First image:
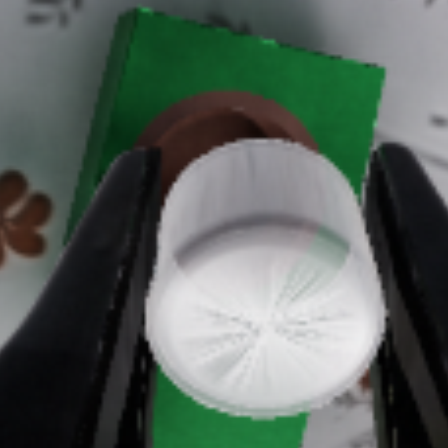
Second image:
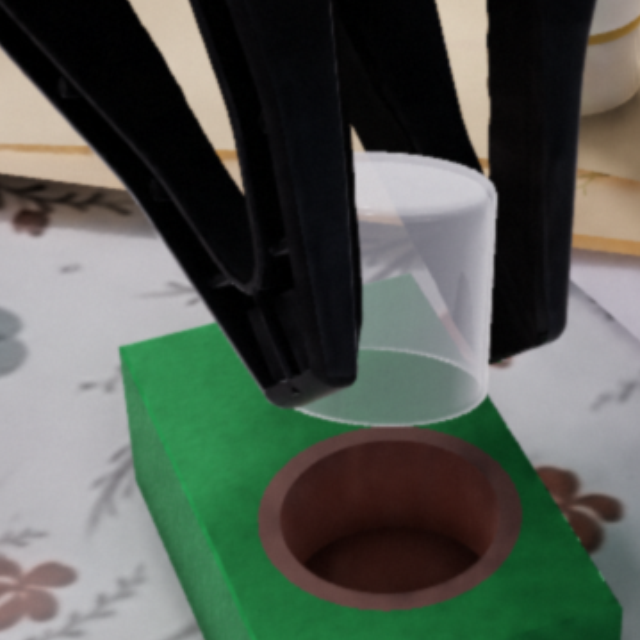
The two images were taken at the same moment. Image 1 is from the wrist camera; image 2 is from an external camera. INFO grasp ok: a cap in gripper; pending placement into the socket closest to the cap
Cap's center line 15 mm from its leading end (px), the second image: (383, 264)
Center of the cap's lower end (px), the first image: (261, 230)
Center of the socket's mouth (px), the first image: (226, 194)
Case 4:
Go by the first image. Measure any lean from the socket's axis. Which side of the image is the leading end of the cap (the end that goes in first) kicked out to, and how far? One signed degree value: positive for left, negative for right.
-14.6°
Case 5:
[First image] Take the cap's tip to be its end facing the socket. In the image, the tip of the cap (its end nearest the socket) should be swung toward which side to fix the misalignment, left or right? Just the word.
left
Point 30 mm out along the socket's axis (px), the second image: (383, 325)
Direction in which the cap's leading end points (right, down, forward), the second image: [-0.07, 0.95, 0.31]
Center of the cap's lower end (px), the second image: (376, 385)
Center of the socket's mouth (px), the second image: (390, 514)
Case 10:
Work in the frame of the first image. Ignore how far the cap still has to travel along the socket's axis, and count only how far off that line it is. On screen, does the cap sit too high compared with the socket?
No
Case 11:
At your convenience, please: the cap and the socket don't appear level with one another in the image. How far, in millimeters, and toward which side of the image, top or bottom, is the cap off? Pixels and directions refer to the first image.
Toward the bottom, 2 mm
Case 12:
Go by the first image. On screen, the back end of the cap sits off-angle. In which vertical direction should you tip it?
Up
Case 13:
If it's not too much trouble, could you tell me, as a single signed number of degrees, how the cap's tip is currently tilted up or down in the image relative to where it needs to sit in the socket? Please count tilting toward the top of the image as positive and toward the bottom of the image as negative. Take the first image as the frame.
+14.0°
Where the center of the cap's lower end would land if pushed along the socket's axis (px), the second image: (381, 503)
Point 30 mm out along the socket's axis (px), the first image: (287, 228)
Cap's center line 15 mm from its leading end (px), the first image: (263, 283)
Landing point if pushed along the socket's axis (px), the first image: (225, 208)
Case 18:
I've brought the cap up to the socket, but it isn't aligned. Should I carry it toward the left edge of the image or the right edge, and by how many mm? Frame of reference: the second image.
The right edge, 1 mm
